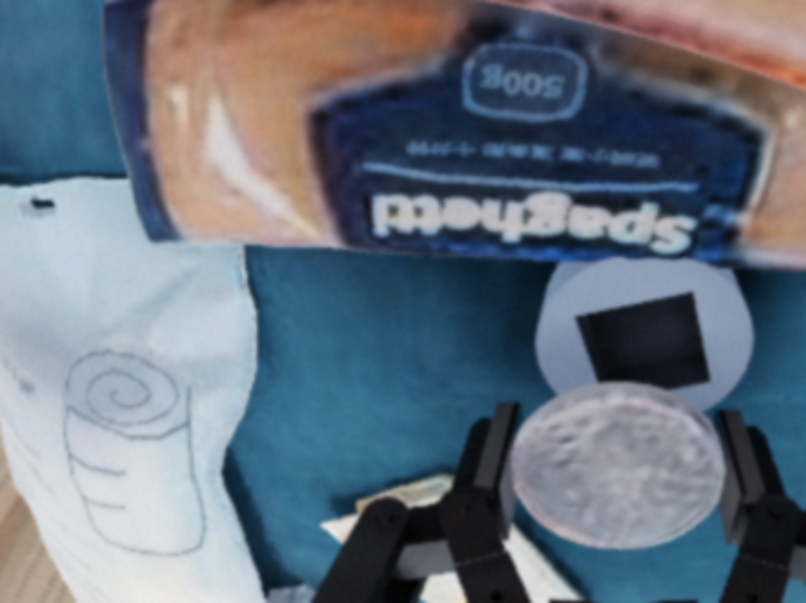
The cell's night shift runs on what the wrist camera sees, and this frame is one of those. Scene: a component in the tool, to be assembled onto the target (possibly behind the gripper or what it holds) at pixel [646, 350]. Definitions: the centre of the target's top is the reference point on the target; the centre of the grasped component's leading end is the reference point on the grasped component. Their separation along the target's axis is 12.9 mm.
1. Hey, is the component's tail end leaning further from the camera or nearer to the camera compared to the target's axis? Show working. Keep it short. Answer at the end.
If it were straight, the component would be seen about 50° from end-on
It's seen about 43° from end-on
Its tail end leans 50 - 43 = 7° nearer to the camera, so its leading end points further from the camera
=> nearer
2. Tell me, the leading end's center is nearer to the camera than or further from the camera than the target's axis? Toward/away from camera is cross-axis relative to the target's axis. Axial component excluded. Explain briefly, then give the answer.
Leading end at (617, 467), target at (646, 350)
Gap along the axis ≈ 12.9 mm
Pushed straight on, it lands at (616, 435)
Its miss has a component of 83.2 px further from the camera
Scale that way ≈ 2.54 px/mm
Offset = 83.2 / 2.54 = 32.8 mm
=> further
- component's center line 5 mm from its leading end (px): (617, 479)
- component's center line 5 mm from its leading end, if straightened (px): (617, 481)
